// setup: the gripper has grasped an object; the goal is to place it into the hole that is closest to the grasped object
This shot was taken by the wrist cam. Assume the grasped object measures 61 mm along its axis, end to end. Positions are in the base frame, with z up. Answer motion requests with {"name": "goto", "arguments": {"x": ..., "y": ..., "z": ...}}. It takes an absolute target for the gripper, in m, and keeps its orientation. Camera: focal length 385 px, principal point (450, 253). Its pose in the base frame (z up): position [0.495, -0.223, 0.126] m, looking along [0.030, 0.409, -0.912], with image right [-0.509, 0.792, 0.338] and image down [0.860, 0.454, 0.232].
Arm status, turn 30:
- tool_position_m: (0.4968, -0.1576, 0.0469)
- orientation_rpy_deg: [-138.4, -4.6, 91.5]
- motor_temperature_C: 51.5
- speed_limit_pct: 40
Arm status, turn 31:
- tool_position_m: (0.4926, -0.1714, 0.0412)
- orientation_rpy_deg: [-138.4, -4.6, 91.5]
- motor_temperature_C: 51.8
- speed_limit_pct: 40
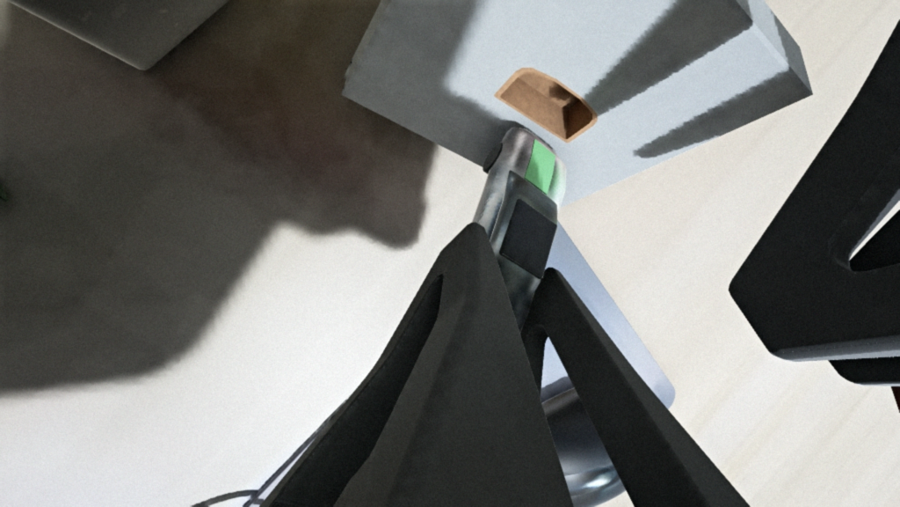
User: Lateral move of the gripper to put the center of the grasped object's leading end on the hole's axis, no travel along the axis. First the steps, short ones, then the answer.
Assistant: Now at (0.4926, -0.1714, 0.0412)
Move by (-0.0048, -0.0074, 0.0105)
x: 0.4926 - 0.0048 = 0.4878
y: -0.1714 - 0.0074 = -0.1788
z: 0.0412 + 0.0105 = 0.0517
=> {"name": "goto", "arguments": {"x": 0.4878, "y": -0.1788, "z": 0.0517}}

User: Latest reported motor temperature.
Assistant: 51.8 C

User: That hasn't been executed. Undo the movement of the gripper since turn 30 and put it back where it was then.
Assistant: {"name": "goto", "arguments": {"x": 0.4968, "y": -0.1576, "z": 0.0469}}
